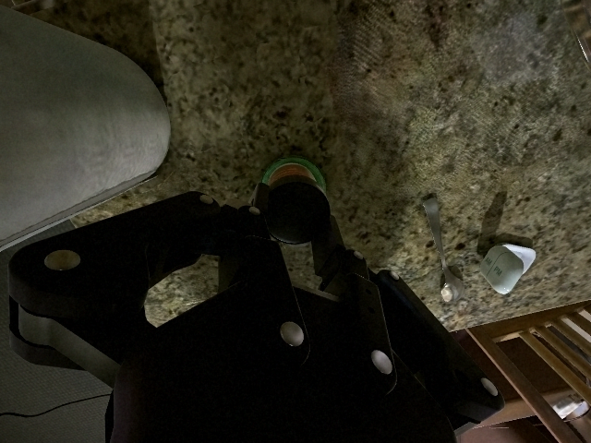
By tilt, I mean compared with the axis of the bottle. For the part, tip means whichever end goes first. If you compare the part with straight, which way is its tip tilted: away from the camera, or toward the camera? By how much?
Toward the camera, 6 degrees

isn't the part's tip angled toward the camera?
yes

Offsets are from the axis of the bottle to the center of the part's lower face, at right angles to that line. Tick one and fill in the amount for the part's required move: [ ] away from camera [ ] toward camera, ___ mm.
Away from camera, 19.8 mm
